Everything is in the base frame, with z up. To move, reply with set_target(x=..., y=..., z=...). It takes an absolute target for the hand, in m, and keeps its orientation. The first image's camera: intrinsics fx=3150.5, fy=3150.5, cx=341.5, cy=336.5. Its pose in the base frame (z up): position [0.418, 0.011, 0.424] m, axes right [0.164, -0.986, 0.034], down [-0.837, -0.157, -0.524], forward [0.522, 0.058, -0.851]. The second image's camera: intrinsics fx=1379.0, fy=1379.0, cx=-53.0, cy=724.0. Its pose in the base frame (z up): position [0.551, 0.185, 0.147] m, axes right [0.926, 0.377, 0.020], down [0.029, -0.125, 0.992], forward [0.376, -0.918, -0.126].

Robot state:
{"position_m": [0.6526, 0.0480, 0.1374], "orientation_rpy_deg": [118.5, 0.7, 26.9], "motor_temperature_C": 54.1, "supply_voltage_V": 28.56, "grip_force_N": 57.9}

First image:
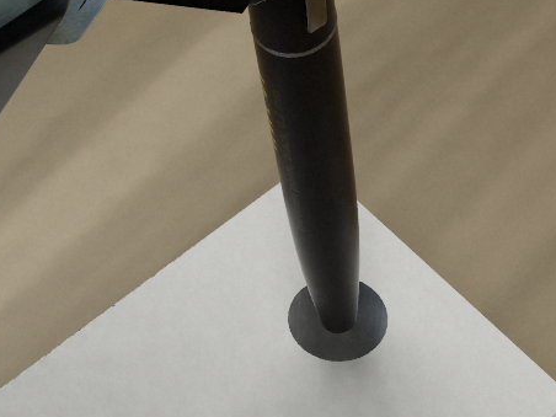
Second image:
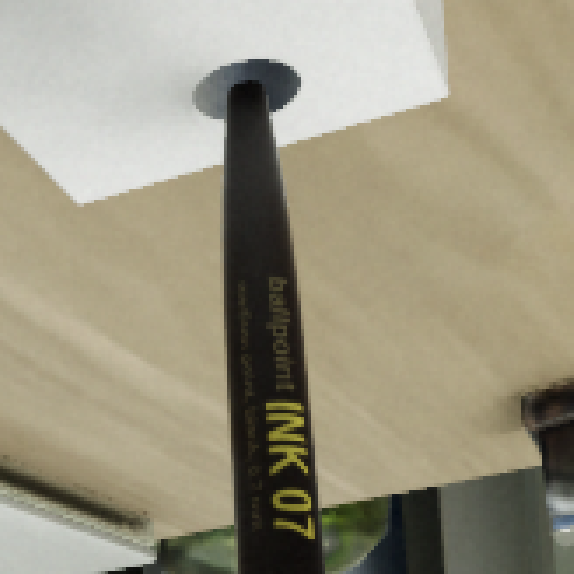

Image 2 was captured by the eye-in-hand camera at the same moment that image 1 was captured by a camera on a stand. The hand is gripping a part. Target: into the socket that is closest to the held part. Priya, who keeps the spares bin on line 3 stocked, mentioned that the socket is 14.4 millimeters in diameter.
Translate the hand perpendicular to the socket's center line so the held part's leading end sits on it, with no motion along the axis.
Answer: set_target(x=0.6526, y=0.0481, z=0.1374)
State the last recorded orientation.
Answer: [118.5, 0.7, 26.9]
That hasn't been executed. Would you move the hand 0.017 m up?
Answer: set_target(x=0.6526, y=0.0480, z=0.1544)
